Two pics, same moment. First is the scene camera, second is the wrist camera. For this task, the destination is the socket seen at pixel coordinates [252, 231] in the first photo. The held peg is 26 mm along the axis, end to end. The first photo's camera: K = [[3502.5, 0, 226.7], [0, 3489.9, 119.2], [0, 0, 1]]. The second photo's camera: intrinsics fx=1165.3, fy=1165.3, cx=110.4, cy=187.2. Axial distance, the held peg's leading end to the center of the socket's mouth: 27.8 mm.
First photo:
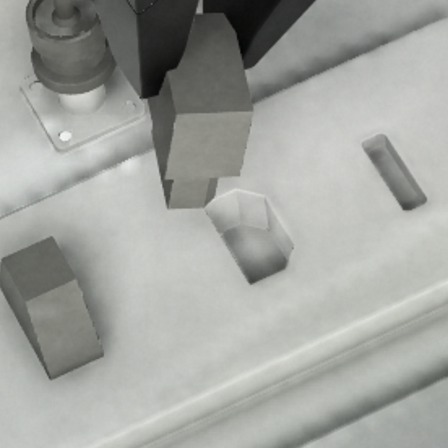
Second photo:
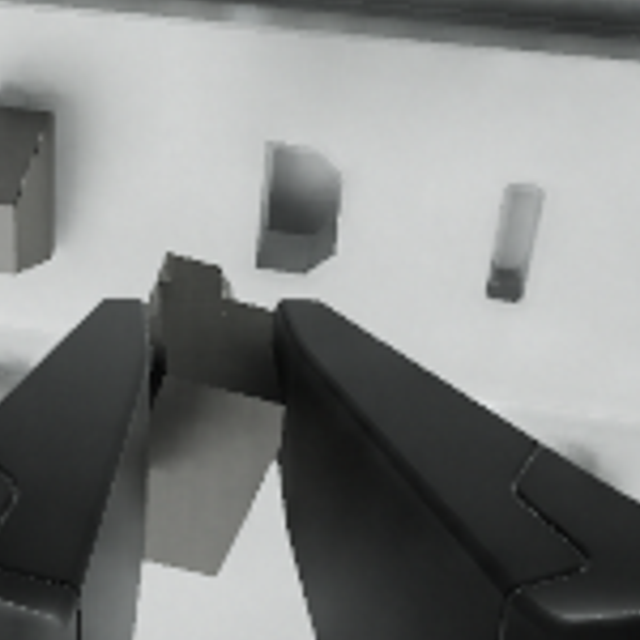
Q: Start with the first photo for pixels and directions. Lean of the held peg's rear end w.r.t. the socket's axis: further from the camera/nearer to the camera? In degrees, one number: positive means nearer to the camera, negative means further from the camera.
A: -4
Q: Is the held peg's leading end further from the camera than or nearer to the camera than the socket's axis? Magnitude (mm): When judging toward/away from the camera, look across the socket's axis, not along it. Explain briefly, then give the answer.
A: The first photo: leading end at (183, 169), socket at (252, 231)
The second photo: leading end at (177, 322), socket at (300, 210)
Let g be the gap along the axis, d the offset away from the first photo's camera, and s the offset to the right in the first photo
s ≈ -9.6 mm
In the first photo it looks 11.6 mm out along the axis: 0.56 g + 0.83 d + 0.01 s = 11.6
In the second photo it looks 15.0 mm out along the axis: 0.46 g - 0.86 d + 0.2 s = 15.0
Solving: g = 27.9 mm, d = -4.7 mm
=> 4.7 mm nearer
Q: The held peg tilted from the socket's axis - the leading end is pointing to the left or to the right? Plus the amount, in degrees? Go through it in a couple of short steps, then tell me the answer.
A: Leading end at (183, 169)
20 mm back along its center line: (199, 87)
If it were straight, that would be at (171, 97)
The difference has a component of 29.1 px to the right
At about 6.35 px/mm, that's 29.1 / 6.35 = 4.6 mm
Its rear end leans asin(4.6 / 20) = 13° that way, so its leading end points to the left
=> 13° left
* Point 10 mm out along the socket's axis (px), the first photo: (247, 198)
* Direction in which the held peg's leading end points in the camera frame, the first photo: [-0.13, 0.66, 0.74]
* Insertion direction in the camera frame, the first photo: [0.09, 0.58, 0.81]
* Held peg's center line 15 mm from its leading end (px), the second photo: (185, 407)
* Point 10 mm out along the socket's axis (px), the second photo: (292, 248)
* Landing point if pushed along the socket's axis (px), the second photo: (218, 209)
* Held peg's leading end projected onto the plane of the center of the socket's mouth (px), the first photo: (199, 262)
